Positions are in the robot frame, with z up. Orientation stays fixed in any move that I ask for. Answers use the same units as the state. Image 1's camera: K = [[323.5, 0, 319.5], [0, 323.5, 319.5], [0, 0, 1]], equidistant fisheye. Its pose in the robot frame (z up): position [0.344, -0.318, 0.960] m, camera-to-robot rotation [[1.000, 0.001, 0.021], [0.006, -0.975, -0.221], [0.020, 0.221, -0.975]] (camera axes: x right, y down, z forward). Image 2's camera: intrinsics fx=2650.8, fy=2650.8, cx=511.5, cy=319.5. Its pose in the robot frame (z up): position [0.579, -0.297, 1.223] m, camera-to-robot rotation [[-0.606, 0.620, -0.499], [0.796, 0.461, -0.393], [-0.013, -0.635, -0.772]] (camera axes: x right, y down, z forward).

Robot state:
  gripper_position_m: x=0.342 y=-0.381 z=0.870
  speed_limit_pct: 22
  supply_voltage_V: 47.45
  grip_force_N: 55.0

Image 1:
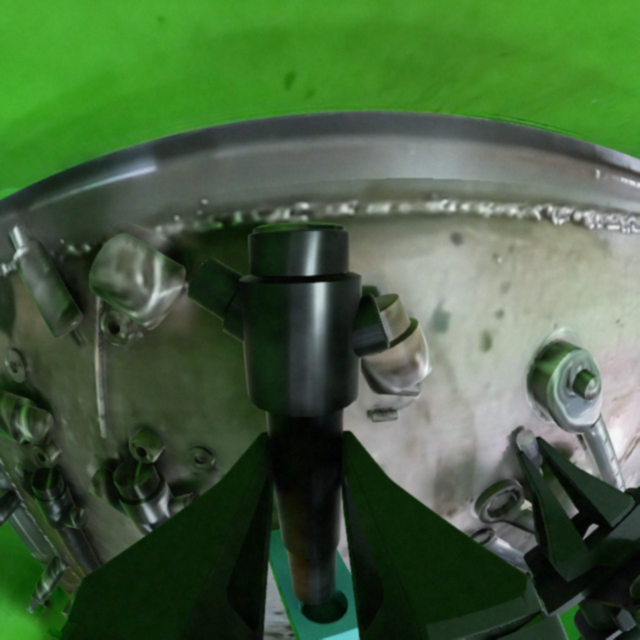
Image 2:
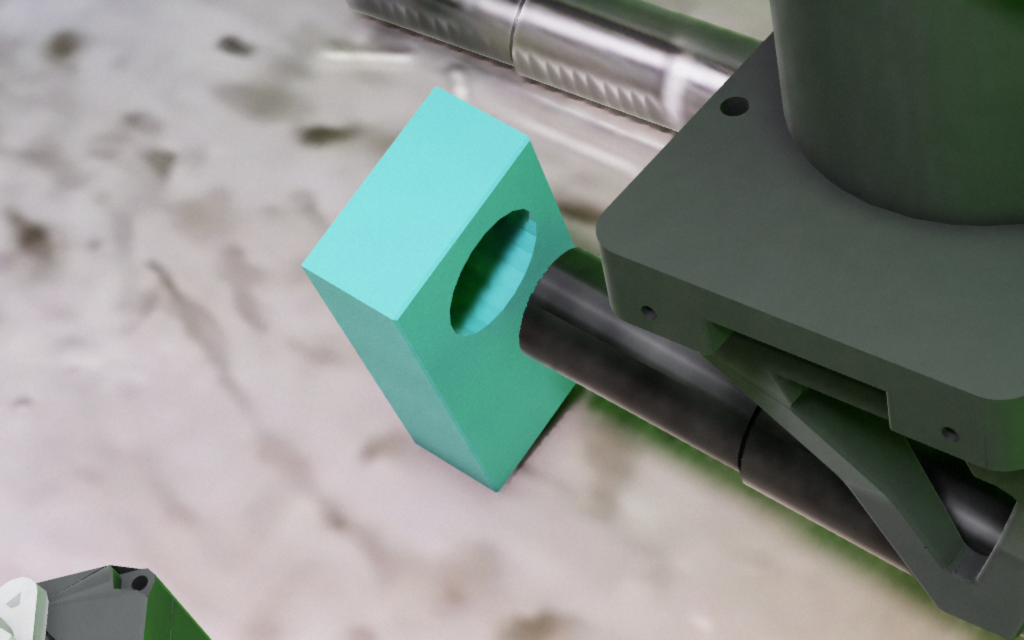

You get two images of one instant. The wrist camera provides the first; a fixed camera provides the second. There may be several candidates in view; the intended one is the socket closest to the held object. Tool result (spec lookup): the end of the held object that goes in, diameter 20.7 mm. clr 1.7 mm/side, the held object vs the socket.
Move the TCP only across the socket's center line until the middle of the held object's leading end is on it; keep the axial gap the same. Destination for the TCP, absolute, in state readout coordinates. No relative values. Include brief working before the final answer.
Now at x=0.342 y=-0.381 z=0.870
Move by x=0.005 y=0.000 z=0.005
x: 0.342 + 0.005 = 0.347
y: -0.381 + 0.000 = -0.381
z: 0.870 + 0.005 = 0.875
Answer: x=0.347 y=-0.381 z=0.875

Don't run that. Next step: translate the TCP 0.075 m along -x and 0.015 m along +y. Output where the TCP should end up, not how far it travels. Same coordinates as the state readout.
x=0.267 y=-0.366 z=0.870
